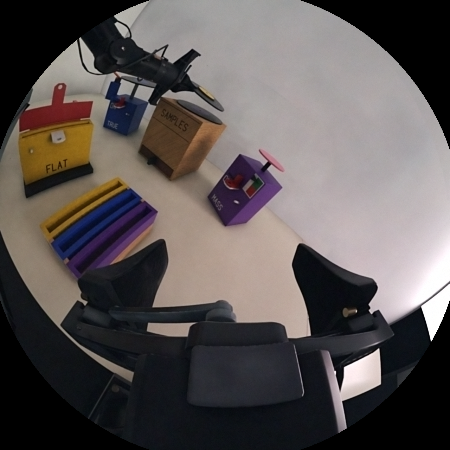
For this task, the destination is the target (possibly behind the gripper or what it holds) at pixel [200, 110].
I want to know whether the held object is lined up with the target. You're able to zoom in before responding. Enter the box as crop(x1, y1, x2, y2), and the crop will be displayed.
crop(150, 70, 250, 170)
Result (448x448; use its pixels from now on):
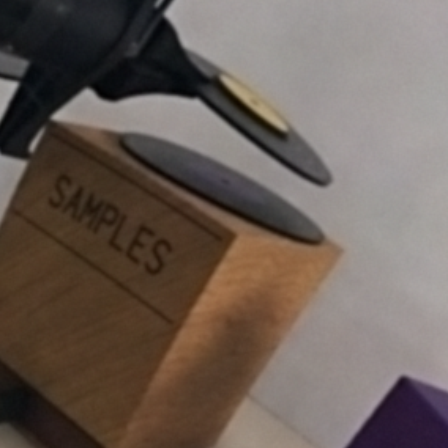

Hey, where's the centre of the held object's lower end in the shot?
(244, 111)

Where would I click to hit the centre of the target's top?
(225, 181)

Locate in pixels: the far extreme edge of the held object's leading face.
(255, 101)

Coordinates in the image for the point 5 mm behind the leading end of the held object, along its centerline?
(250, 106)

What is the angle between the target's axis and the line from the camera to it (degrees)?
81°

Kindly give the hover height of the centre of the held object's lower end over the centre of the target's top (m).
0.046 m

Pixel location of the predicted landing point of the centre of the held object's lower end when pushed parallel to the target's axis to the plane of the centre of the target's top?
(207, 169)

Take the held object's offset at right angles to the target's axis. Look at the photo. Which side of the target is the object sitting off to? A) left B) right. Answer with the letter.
A

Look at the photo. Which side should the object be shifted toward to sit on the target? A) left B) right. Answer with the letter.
B

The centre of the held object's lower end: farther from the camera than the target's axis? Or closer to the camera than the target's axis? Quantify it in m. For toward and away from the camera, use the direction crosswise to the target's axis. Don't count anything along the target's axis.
Hard to tell from this view: somewhere between 0.006 m closer and 0.023 m farther. I'd look again from closer, or from another side.

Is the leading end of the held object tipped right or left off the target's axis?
left

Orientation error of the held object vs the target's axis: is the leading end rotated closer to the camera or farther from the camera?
farther

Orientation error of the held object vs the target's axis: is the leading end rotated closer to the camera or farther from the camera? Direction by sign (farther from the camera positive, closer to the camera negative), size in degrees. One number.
5
